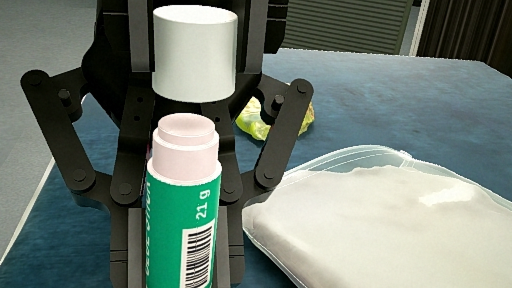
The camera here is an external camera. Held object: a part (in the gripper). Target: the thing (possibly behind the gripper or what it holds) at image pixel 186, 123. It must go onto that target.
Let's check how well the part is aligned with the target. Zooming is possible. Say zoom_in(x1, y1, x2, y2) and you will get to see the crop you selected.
zoom_in(80, 0, 270, 190)
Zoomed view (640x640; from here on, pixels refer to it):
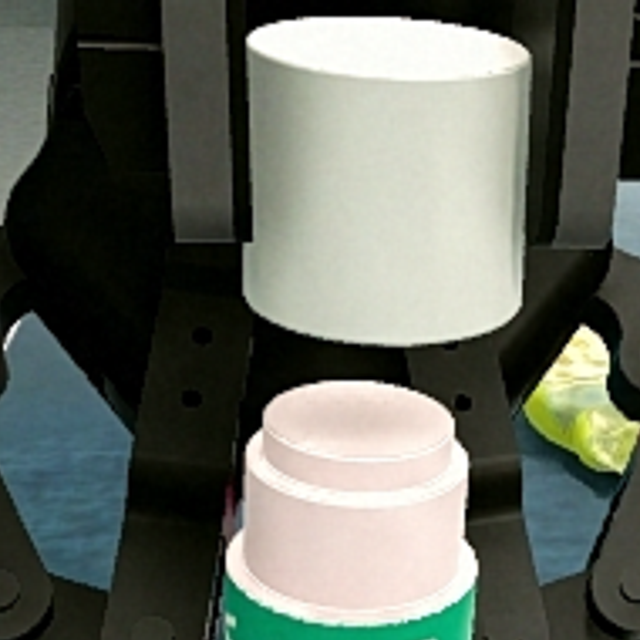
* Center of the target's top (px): [360, 416]
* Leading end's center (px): [383, 296]
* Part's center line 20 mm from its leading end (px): [389, 87]
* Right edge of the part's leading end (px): [521, 301]
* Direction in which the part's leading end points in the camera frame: [-0.08, 0.90, 0.44]
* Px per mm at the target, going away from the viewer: 4.1
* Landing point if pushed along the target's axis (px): [378, 421]
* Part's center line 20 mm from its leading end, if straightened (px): [393, 87]
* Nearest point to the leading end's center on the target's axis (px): [365, 291]
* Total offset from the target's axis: 0.002 m
